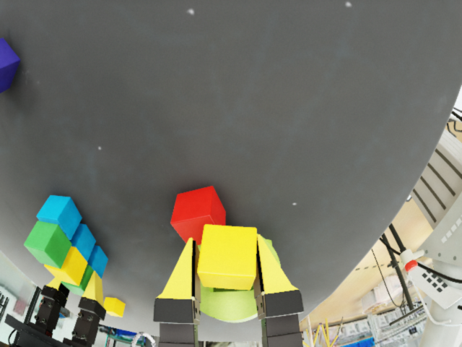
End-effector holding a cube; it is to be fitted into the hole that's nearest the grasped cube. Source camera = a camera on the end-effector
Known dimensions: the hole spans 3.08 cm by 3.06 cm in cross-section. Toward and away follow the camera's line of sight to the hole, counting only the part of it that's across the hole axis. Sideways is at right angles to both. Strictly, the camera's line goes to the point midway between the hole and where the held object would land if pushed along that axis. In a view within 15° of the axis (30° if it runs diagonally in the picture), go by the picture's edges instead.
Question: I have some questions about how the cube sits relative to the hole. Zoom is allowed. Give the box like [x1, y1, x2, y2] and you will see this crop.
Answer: [180, 230, 280, 330]
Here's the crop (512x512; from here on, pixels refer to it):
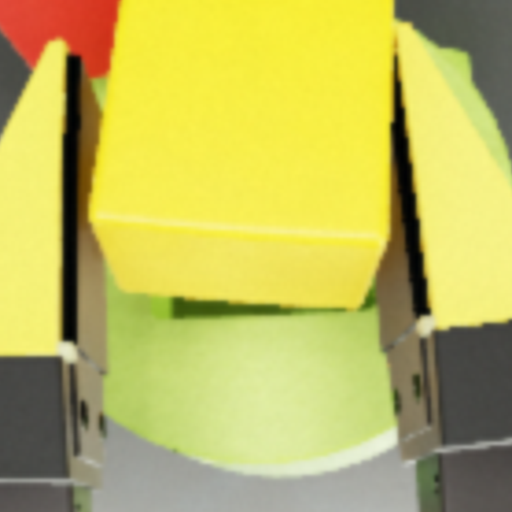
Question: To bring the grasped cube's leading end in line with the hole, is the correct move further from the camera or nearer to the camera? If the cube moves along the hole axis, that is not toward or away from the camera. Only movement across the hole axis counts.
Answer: further
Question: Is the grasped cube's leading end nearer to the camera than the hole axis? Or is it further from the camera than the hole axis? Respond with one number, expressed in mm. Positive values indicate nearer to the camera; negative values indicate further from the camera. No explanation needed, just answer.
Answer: +2
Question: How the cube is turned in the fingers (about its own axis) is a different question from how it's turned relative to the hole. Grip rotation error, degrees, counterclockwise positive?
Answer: -6°
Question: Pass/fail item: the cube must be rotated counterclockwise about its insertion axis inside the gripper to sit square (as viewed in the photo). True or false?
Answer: True
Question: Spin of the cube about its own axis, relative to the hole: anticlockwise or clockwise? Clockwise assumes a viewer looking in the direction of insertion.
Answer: clockwise
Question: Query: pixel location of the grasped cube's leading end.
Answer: (248, 191)
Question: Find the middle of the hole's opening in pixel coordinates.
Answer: (259, 211)
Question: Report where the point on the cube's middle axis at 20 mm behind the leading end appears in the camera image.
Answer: (248, 135)
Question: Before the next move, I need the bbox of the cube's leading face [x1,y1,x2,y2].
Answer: [116, 77, 370, 311]
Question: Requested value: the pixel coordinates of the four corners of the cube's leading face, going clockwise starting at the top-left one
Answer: (145, 77), (370, 93), (362, 311), (116, 292)
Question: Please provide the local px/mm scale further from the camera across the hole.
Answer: 6.7
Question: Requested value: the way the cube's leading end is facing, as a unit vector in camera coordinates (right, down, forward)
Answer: [-0.01, 0.68, 0.74]
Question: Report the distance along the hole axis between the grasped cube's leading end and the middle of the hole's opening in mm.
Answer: 17 mm
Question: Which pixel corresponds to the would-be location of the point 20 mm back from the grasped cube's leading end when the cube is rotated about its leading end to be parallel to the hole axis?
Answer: (228, 140)
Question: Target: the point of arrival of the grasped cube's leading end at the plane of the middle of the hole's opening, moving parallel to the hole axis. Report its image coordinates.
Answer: (262, 226)
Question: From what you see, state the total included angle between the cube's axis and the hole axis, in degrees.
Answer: 7
